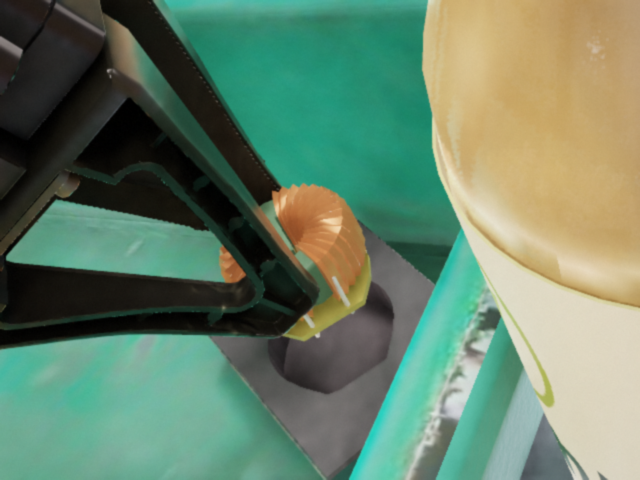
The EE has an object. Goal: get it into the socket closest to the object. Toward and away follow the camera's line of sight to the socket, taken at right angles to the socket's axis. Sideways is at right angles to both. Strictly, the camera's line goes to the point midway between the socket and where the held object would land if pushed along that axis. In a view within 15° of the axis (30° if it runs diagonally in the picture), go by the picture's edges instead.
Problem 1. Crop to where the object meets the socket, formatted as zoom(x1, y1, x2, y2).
zoom(190, 170, 500, 480)
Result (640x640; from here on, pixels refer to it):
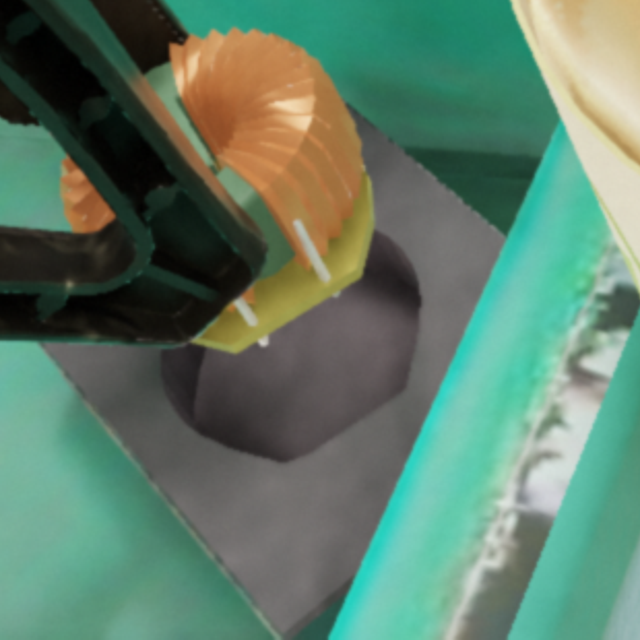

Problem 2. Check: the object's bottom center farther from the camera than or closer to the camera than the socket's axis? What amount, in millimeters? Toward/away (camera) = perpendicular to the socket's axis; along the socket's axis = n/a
1.1 mm closer

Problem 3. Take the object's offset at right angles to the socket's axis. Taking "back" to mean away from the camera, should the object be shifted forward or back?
back

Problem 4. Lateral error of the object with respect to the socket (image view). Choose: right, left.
Right

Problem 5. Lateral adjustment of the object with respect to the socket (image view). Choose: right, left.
Left

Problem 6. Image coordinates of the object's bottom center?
[243, 221]

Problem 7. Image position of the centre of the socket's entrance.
[288, 329]

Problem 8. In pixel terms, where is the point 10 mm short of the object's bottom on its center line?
[205, 161]

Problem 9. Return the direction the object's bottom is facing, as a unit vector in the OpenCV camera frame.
[0.38, 0.64, 0.66]

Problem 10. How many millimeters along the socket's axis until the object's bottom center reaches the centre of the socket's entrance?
18.5 mm

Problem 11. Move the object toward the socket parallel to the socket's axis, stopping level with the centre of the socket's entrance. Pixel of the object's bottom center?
[307, 325]
